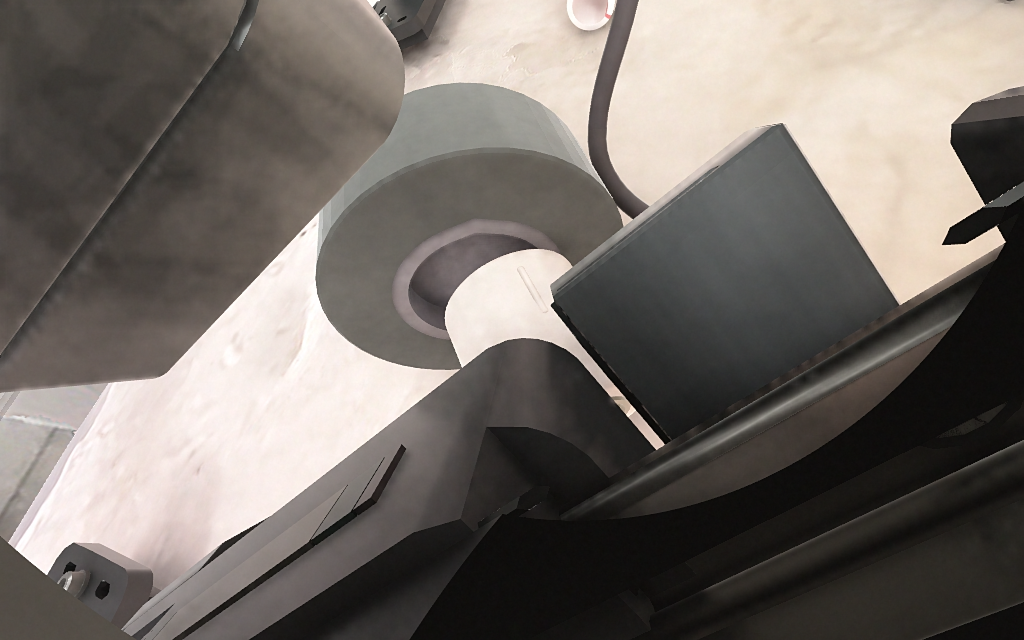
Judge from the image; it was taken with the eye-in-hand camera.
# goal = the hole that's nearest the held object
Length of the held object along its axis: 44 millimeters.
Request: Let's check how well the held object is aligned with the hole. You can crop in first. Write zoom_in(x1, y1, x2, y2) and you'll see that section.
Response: zoom_in(310, 130, 680, 500)
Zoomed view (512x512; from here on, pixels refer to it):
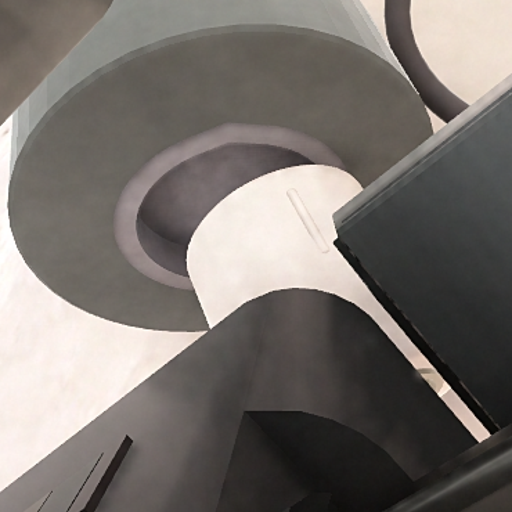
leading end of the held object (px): (276, 234)
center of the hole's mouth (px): (236, 220)
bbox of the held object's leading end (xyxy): [184, 161, 362, 294]
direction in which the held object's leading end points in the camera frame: [-0.39, -0.76, 0.53]
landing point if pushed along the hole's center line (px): (271, 215)
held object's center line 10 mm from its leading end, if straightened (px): (288, 270)
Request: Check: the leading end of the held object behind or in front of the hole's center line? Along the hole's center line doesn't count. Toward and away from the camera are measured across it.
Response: behind
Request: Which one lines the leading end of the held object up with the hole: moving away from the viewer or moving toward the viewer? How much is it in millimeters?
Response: toward, 2 mm
